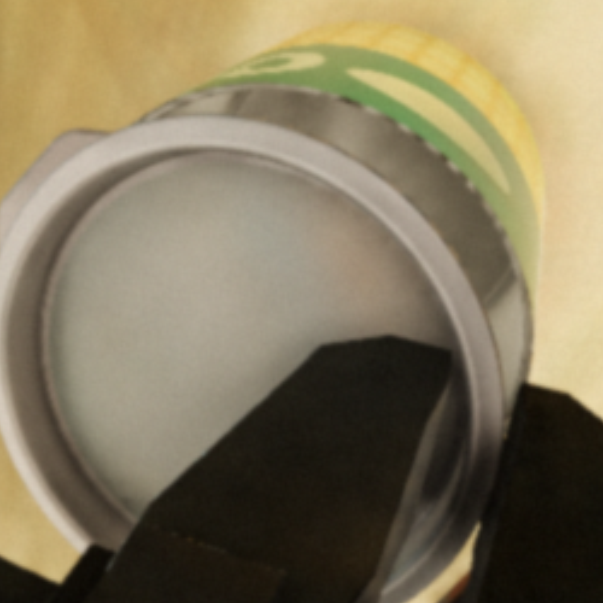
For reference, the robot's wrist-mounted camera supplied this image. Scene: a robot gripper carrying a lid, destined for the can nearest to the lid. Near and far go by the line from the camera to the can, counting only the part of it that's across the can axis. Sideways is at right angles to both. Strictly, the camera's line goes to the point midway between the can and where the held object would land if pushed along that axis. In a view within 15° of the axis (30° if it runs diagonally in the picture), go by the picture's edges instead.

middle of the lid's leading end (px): (240, 382)
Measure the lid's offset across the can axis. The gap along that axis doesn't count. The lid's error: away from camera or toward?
Away from the camera.
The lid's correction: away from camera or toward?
Toward the camera.
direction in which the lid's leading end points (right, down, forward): [0.29, -0.23, 0.93]
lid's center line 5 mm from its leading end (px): (224, 398)
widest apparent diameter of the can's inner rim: 467 px
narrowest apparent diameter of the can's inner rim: 387 px
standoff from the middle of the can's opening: 11.9 mm
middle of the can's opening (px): (283, 323)
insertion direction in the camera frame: [0.29, -0.41, 0.87]
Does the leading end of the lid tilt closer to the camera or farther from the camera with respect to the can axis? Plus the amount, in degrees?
farther, 10 deg
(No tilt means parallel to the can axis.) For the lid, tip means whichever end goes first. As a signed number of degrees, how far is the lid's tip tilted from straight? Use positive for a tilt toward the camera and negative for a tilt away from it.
-10°
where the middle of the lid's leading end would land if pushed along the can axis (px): (272, 334)
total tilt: 11 deg
